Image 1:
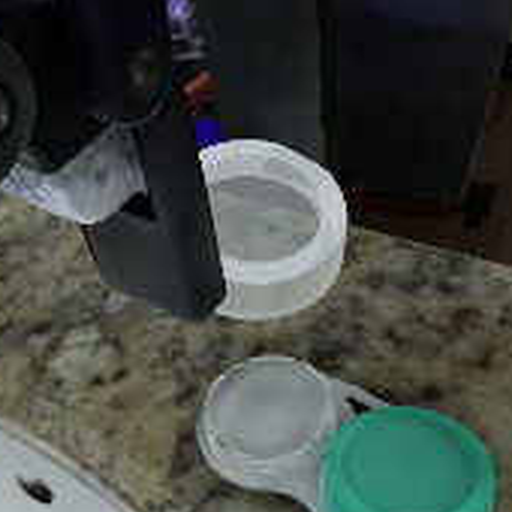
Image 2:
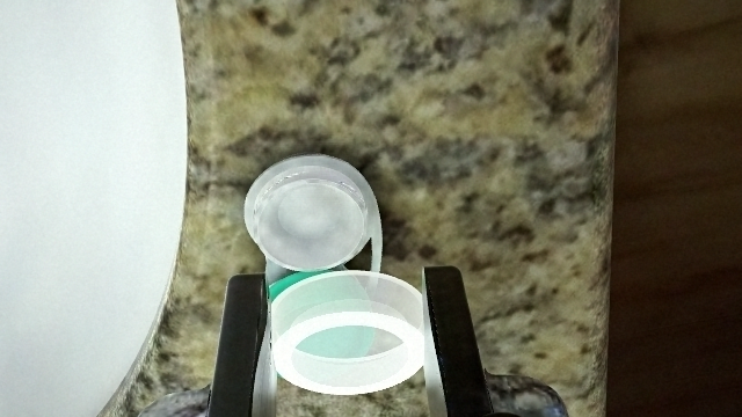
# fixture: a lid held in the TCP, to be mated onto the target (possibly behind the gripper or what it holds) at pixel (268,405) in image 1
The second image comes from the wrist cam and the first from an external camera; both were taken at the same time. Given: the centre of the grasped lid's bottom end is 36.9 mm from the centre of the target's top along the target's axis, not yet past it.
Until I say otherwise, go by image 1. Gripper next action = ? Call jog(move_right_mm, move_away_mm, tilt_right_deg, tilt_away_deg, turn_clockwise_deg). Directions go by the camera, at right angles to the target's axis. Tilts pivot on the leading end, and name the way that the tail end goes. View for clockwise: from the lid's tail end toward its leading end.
jog(-0.4, -7.0, -8, 12, 0)
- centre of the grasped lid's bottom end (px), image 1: (250, 241)
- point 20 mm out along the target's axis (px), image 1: (260, 339)
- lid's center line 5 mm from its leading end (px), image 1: (252, 222)
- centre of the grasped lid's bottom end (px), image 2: (348, 318)
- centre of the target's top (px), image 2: (311, 227)
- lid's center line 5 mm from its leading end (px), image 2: (349, 340)
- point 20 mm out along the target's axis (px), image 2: (316, 282)
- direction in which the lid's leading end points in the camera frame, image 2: [-0.06, -0.75, 0.66]
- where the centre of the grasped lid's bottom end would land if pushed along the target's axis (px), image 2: (334, 211)
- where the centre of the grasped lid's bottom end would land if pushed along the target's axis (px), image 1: (267, 378)
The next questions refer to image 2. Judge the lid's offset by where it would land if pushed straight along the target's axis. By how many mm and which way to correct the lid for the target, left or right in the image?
5.7 mm left
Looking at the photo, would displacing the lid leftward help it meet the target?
Yes
